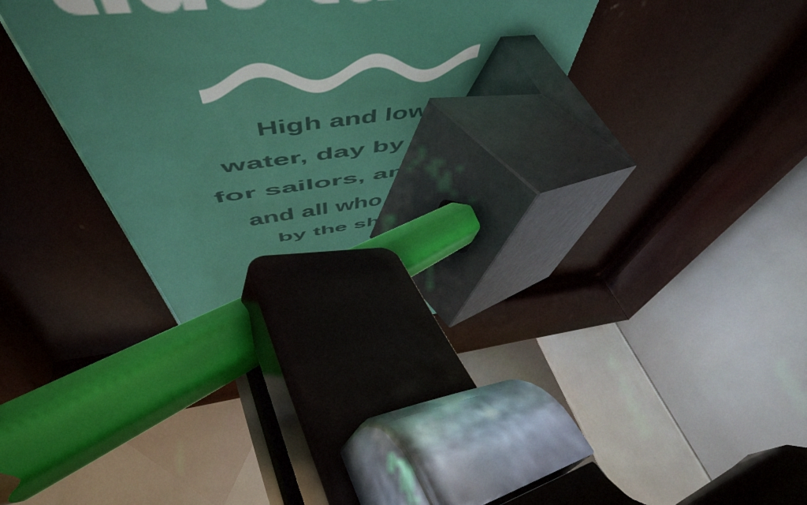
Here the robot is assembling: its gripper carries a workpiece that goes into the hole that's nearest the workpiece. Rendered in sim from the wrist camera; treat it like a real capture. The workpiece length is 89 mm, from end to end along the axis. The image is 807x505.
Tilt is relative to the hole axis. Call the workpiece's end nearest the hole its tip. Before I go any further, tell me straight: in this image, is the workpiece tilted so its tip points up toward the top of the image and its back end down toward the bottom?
Yes
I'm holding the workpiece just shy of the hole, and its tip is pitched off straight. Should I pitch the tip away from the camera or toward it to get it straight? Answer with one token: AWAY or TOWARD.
TOWARD
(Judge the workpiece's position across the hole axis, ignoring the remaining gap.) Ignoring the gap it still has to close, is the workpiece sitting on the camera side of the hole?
Yes
